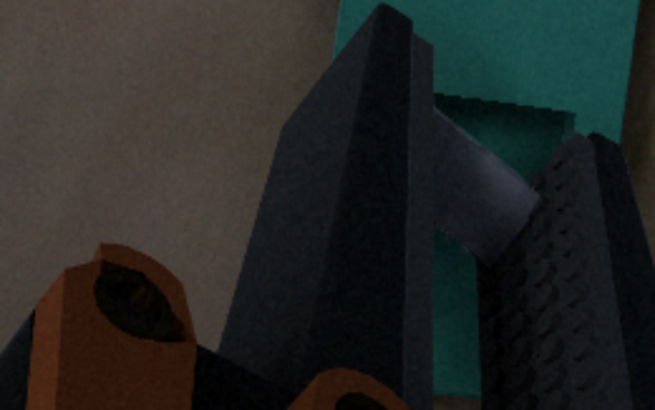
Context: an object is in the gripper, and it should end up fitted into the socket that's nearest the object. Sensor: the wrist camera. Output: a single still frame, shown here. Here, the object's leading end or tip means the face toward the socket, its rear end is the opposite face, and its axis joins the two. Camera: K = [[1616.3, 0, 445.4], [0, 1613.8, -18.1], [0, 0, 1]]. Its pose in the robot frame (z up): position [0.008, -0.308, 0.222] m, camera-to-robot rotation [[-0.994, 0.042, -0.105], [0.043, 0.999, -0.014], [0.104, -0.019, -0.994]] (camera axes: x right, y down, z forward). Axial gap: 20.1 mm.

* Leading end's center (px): x=429, y=156
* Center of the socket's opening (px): x=493, y=142
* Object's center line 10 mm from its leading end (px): x=450, y=179
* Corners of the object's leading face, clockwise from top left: x=393, y=73, x=517, y=173, x=465, y=237, x=339, y=140
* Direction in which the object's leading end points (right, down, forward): [-0.24, -0.15, 0.96]
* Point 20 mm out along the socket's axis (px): x=515, y=156
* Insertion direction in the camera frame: [-0.10, 0.02, 0.99]
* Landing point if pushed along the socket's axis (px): x=415, y=143
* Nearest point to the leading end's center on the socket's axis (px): x=515, y=156
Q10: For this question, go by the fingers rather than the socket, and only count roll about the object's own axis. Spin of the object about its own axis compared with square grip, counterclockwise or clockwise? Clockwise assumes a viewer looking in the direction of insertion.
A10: Clockwise
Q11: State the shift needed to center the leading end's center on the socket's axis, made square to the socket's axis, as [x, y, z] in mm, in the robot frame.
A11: [-10.3, 0.5, 0.0]
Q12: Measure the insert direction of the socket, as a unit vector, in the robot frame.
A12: [0.00, 0.00, -1.00]
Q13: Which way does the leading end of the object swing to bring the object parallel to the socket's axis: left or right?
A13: Right
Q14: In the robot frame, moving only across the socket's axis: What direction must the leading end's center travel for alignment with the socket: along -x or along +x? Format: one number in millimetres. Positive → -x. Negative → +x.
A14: +10.3
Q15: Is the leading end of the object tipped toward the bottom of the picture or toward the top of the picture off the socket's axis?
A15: Up
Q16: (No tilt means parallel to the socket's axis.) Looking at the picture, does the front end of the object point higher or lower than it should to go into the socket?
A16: higher
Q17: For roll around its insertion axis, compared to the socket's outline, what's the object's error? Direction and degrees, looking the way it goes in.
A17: Clockwise 30.7°
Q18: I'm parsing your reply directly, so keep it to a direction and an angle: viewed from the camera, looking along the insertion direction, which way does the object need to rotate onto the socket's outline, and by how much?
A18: counterclockwise 30.7°
